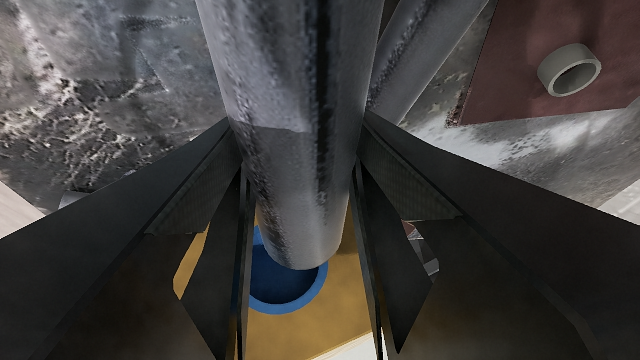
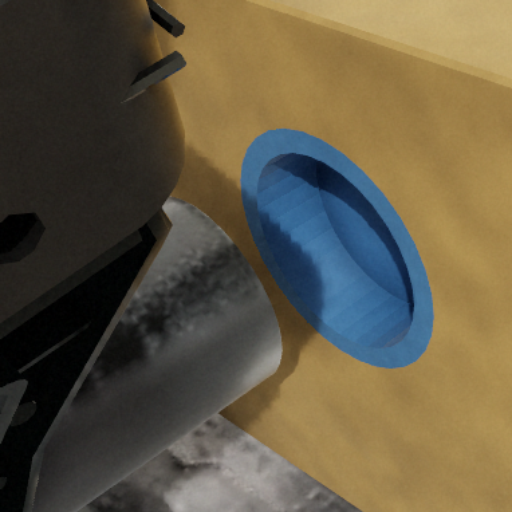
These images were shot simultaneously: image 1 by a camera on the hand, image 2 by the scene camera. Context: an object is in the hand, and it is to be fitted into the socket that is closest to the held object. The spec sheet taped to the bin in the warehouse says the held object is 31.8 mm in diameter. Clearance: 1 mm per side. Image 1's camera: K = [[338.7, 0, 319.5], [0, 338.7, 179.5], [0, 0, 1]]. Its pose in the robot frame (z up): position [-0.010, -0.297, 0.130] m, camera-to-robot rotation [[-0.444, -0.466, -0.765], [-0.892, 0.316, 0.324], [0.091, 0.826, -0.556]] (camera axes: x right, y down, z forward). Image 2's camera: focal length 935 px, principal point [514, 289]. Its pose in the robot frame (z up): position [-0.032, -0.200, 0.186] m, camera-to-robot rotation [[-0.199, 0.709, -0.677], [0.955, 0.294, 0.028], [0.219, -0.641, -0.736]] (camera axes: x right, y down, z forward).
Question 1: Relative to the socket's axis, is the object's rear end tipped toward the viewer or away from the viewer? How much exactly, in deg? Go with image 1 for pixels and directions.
0°
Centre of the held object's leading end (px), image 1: [302, 231]
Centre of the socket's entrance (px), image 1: [279, 262]

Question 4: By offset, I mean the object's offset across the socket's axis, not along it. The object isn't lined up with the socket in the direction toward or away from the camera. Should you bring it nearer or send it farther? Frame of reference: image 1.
Nearer

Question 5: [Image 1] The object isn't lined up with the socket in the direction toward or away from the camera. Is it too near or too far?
Too far
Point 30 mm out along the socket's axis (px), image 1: [271, 232]
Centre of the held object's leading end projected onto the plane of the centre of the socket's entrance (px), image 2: [282, 246]
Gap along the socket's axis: 14.0 mm
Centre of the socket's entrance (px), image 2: [332, 255]
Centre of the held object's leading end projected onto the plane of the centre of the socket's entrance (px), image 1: [303, 245]

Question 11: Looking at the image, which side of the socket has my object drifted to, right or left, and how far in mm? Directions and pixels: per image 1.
Right, 11.3 mm

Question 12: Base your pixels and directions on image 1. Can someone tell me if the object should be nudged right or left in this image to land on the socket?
It should be nudged left.
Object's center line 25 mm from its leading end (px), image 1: [300, 199]
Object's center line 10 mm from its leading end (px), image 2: [156, 322]
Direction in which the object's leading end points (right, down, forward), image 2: [0.62, -0.49, 0.61]
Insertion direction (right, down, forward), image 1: [-0.01, 0.56, 0.83]
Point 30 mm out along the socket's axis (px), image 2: [168, 361]
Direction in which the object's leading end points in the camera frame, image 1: [-0.02, 0.56, 0.83]
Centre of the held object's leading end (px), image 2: [212, 288]

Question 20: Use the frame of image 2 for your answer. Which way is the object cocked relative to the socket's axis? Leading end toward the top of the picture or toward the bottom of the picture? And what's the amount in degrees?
Down, 1°
